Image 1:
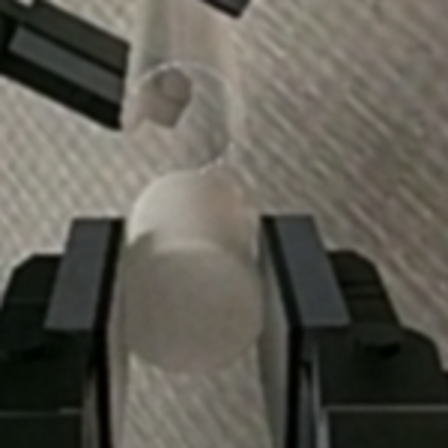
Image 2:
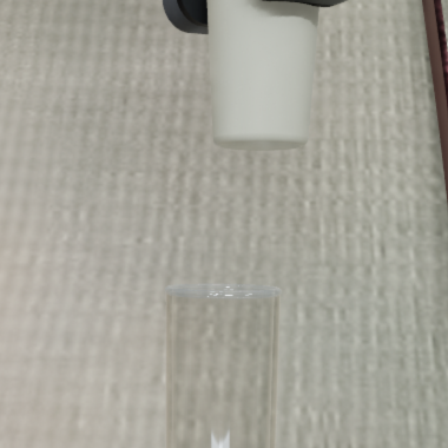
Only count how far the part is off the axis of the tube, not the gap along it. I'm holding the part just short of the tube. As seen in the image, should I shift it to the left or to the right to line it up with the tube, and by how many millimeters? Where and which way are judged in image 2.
To the left, 5.9 mm

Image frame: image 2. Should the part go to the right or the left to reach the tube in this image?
The left

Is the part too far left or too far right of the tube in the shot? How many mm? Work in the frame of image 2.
Right, 5.9 mm

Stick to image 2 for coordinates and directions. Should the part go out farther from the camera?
No

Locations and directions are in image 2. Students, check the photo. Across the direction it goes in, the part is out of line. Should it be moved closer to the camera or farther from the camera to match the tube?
Closer
